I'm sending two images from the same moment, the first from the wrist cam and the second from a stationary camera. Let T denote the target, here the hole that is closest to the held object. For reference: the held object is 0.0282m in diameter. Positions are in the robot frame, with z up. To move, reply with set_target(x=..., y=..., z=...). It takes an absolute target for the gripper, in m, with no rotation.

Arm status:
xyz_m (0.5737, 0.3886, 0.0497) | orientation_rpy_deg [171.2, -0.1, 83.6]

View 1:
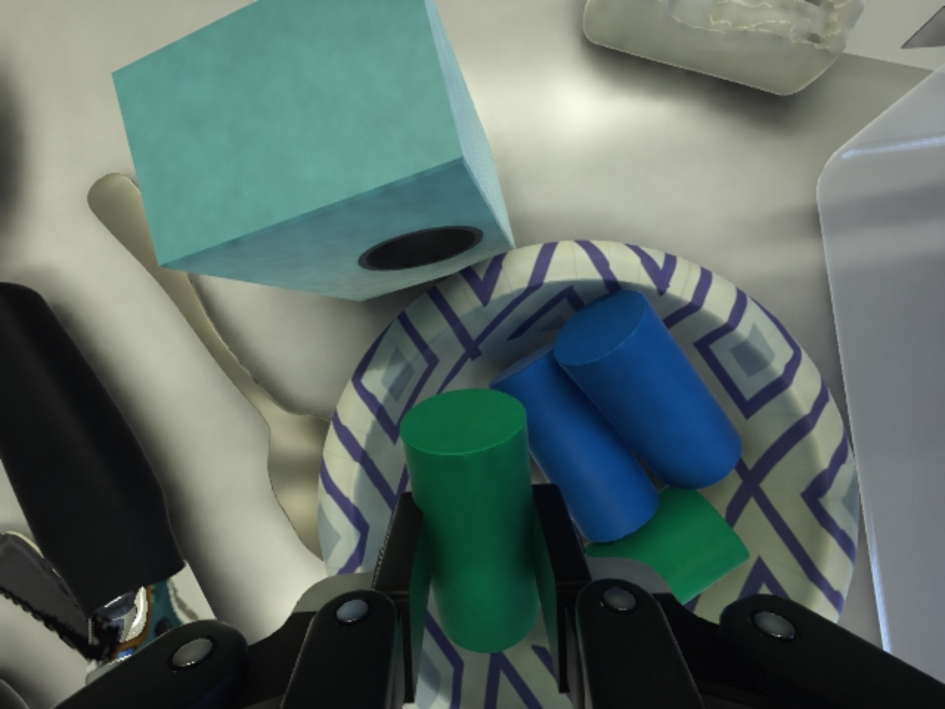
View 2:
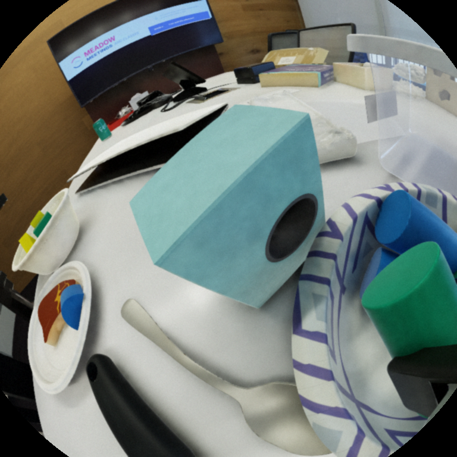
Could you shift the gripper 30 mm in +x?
set_target(x=0.6037, y=0.3886, z=0.0497)
